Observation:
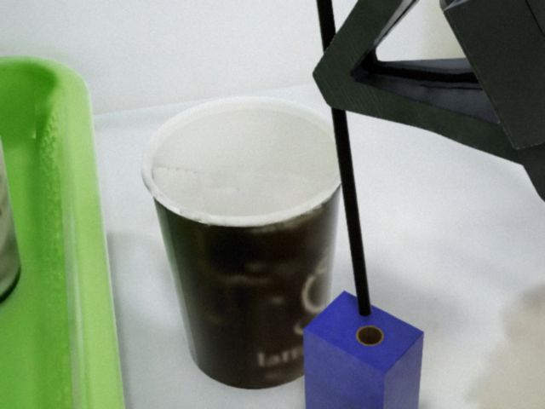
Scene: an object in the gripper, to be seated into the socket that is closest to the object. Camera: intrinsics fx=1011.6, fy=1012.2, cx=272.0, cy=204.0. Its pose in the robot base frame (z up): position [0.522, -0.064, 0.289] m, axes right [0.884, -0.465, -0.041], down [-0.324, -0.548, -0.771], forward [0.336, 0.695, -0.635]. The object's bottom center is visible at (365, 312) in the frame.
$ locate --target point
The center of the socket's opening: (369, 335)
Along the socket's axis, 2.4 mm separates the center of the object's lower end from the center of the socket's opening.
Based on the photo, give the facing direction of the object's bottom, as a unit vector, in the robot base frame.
[0.05, -0.14, -0.99]

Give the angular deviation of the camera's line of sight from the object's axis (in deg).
50°

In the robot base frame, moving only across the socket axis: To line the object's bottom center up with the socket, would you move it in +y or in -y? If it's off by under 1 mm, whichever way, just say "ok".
-y

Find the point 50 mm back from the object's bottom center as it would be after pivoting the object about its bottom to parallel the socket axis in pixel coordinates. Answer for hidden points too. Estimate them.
(368, 194)

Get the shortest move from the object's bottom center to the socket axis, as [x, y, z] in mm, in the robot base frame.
[-3.1, -7.8, 0.0]

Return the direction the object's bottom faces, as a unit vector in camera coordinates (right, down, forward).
[0.15, 0.82, 0.55]

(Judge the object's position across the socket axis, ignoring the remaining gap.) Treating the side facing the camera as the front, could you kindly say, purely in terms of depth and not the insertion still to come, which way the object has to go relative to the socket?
Toward the front

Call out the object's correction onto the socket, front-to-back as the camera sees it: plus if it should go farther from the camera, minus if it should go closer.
-8 mm

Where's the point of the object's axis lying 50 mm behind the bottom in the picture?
(348, 185)

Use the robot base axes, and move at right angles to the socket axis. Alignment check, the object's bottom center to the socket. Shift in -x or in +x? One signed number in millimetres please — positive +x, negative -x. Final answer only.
-3

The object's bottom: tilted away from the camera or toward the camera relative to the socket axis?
Toward

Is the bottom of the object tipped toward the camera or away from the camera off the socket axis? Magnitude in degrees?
Toward, 5°
